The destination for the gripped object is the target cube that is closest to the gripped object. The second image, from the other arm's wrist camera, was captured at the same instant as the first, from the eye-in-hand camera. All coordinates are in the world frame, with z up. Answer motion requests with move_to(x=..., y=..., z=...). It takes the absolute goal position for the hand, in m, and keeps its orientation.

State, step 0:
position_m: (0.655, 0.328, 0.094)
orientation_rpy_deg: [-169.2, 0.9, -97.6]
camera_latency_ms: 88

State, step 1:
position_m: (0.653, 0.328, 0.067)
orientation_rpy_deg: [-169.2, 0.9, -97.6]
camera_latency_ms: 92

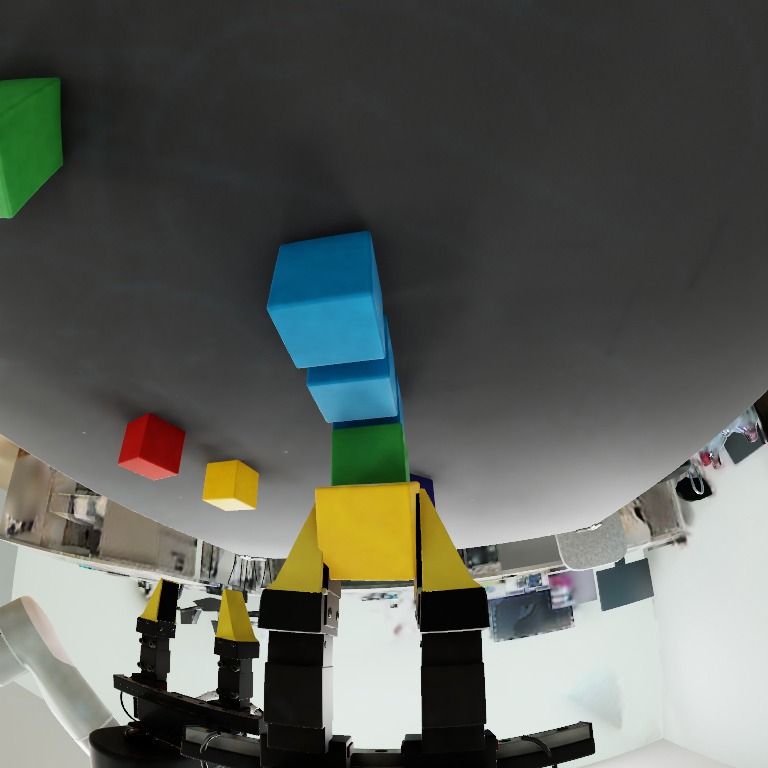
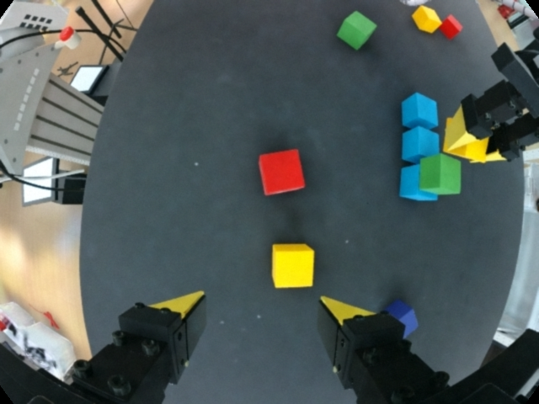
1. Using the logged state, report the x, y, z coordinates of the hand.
(0.653, 0.328, 0.067)
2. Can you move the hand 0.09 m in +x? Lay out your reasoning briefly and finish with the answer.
Now at (0.653, 0.328, 0.067)
Move by (0.090, 0.000, 0.000)
x: 0.653 + 0.090 = 0.743
y: 0.328 + 0.000 = 0.328
z: 0.067 + 0.000 = 0.067
Answer: move_to(x=0.743, y=0.328, z=0.067)
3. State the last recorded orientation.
[-169.2, 0.9, -97.6]
